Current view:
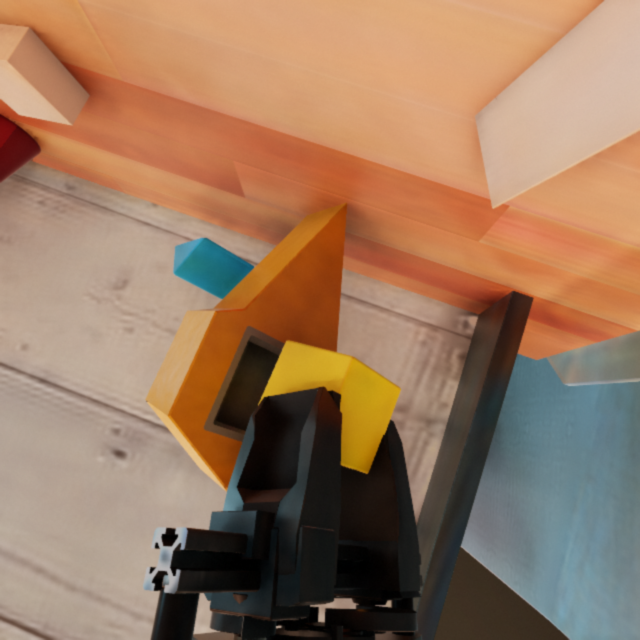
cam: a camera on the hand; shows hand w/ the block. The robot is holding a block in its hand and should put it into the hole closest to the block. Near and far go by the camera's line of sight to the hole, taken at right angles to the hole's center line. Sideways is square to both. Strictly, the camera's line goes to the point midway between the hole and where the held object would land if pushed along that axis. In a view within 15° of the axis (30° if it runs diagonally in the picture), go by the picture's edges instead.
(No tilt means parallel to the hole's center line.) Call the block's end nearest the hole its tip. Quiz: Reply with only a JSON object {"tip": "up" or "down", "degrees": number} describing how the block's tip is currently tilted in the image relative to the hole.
{"tip": "up", "degrees": 2}
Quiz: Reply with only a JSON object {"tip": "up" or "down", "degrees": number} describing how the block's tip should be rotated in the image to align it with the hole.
{"tip": "down", "degrees": 2}
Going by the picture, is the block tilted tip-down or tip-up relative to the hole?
tip-up
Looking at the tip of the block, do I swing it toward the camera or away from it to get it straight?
Away
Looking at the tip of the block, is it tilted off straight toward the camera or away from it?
Toward
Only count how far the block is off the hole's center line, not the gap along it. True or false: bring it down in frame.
True
